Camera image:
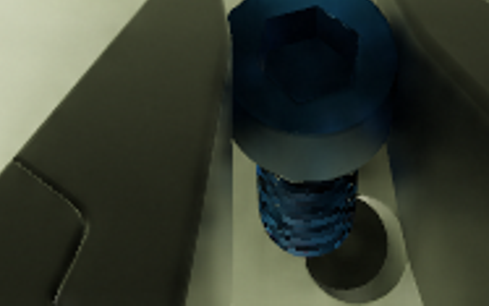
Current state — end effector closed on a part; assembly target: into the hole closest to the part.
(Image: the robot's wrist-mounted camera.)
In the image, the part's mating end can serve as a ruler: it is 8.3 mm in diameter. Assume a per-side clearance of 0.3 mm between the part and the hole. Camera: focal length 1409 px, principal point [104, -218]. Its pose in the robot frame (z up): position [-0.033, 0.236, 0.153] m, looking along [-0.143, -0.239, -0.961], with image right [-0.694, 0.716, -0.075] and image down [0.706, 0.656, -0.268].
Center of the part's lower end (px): [306, 210]
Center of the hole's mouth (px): [355, 248]
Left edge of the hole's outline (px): [304, 248]
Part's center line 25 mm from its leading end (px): [307, 72]
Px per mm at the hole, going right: 11.4
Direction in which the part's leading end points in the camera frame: [0.11, 0.63, 0.77]
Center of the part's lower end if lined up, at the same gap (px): [360, 250]
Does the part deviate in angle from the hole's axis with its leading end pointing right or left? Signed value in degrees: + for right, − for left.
2
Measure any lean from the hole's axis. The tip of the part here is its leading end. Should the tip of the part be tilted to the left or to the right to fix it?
The tip should be tilted to the left.
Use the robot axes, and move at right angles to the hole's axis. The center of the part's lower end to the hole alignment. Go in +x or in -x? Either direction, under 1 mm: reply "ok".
ok
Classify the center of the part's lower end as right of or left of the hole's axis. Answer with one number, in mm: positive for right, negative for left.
-4.4
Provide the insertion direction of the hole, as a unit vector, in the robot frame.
[0.00, 0.00, -1.00]
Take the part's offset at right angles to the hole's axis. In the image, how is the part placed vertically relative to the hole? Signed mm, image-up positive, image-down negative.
+3.3 mm
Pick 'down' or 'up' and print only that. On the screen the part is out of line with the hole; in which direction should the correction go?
down
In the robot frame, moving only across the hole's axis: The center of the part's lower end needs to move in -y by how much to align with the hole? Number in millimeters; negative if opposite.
-5.5
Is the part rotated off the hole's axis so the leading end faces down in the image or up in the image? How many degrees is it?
Down, 24°
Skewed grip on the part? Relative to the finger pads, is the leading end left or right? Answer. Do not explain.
Right
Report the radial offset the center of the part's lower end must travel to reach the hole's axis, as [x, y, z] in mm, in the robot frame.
[-0.7, 5.5, 0.0]
